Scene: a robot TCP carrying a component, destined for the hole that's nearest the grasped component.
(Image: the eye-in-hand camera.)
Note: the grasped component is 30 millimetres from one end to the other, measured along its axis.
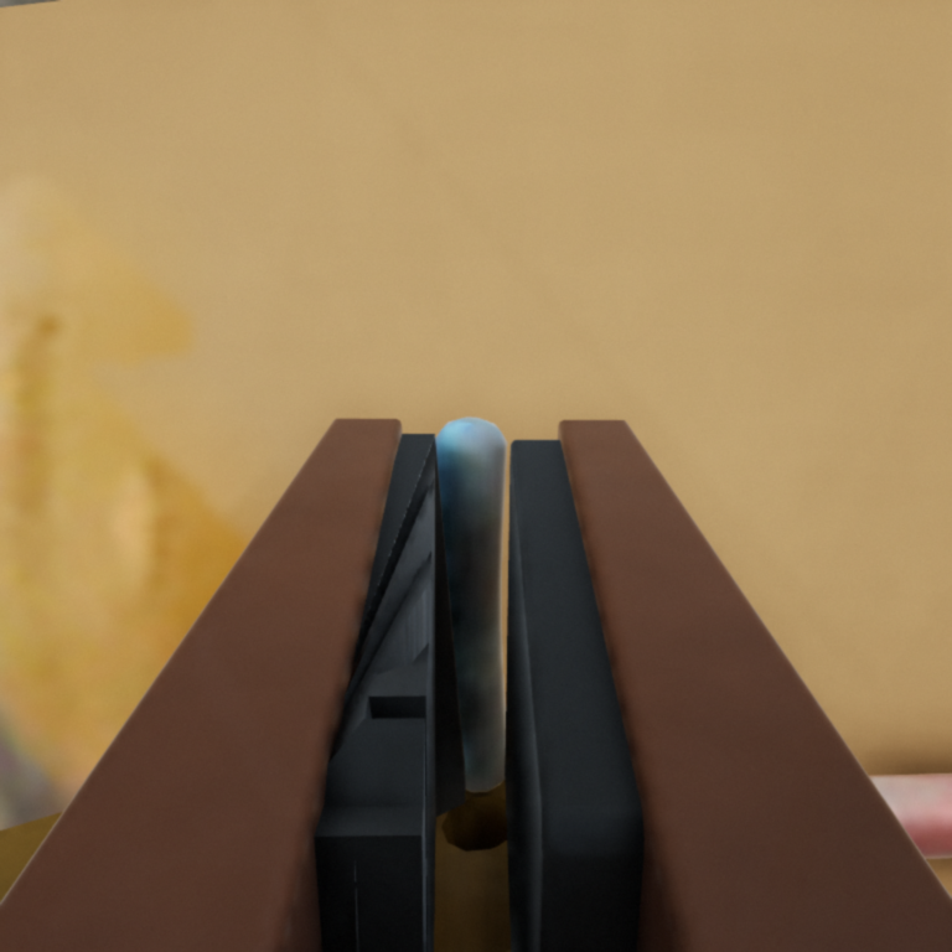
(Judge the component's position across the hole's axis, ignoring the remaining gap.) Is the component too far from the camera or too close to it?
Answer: Too far from the camera, by 2.8 mm.

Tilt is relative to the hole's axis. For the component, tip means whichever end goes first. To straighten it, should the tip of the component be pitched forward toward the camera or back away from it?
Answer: The tip should be pitched forward toward the camera.

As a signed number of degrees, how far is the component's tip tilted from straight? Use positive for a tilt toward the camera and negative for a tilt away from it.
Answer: -2°

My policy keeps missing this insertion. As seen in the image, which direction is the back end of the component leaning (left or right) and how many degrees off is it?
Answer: Right, 6 degrees
